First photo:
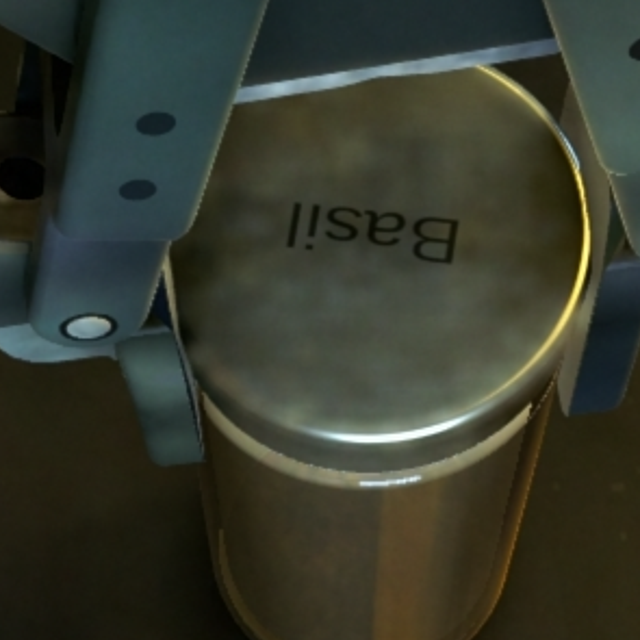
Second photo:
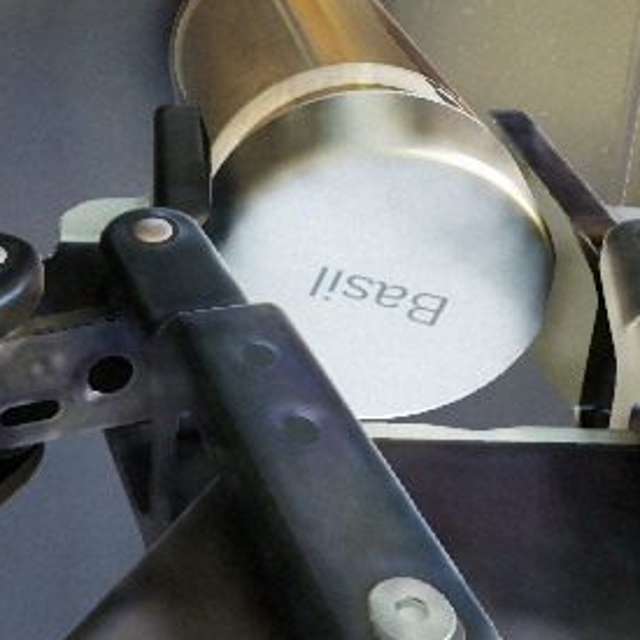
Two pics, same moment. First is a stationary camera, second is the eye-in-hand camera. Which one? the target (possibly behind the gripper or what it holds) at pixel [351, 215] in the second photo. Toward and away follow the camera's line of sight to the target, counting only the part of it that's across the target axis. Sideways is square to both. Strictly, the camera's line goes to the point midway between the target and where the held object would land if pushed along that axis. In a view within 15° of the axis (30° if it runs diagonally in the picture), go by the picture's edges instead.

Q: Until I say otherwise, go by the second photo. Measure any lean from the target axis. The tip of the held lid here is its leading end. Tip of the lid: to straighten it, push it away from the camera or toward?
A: Away

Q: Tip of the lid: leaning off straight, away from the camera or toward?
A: Toward

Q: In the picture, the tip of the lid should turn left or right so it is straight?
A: left

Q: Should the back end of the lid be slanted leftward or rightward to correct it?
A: It should be slanted rightward.

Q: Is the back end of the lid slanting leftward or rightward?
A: It slants leftward.
